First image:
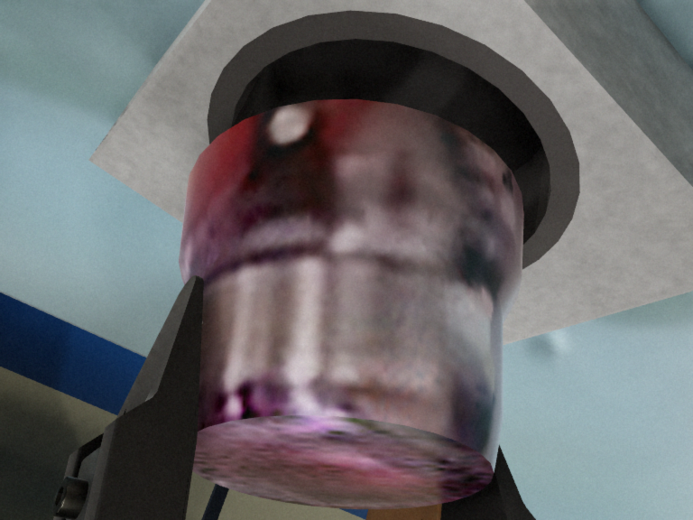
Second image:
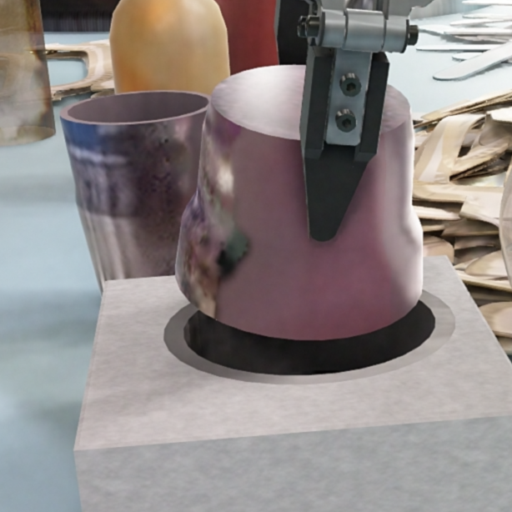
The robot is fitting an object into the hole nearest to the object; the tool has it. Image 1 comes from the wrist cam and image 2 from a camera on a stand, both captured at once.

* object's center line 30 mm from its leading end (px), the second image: (304, 191)
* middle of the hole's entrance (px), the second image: (308, 323)
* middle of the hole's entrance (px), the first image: (383, 180)
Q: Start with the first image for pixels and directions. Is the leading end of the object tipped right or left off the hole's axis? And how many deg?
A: left, 12°
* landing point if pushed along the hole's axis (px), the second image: (301, 320)
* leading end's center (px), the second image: (299, 273)
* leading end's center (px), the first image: (353, 225)
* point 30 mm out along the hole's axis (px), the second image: (304, 238)
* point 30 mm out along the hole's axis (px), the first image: (354, 269)
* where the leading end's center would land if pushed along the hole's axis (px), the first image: (369, 177)
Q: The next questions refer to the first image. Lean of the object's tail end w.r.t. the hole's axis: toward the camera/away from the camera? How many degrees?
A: 0°
